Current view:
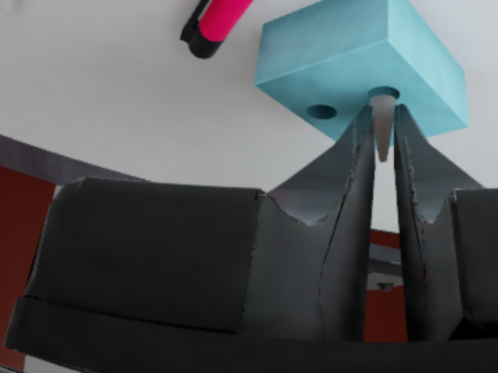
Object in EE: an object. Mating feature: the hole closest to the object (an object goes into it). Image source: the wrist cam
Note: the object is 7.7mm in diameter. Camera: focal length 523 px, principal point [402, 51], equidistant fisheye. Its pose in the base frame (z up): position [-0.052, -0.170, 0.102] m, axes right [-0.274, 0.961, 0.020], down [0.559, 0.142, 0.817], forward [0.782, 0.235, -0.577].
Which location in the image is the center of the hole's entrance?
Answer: [383, 94]
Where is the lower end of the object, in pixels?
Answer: [383, 100]
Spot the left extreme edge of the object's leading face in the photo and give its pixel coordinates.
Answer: [369, 100]
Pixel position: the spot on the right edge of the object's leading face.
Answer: [396, 100]
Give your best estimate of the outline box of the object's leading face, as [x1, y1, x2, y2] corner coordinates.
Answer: [370, 94, 396, 105]
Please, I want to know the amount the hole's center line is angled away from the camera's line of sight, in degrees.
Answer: 60 degrees
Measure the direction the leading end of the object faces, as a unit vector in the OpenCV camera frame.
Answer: [-0.02, -0.87, 0.49]
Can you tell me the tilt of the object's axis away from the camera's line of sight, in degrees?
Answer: 66 degrees
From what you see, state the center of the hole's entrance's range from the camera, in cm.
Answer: 15.6 cm
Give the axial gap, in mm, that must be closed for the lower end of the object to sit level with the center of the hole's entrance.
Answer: 1.9 mm
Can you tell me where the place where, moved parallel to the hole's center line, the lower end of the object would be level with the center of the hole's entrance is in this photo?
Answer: [383, 94]
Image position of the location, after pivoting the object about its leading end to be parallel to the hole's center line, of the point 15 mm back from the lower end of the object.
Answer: [383, 146]
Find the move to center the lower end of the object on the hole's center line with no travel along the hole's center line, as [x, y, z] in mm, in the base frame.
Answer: [-0.1, 0.1, 0.0]
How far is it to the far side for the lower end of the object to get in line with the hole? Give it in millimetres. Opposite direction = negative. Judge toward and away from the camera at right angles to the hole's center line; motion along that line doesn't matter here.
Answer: 0.0
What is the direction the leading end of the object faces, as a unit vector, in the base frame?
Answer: [-0.10, -0.02, -1.00]
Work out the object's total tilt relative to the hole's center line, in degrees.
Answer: 6 degrees
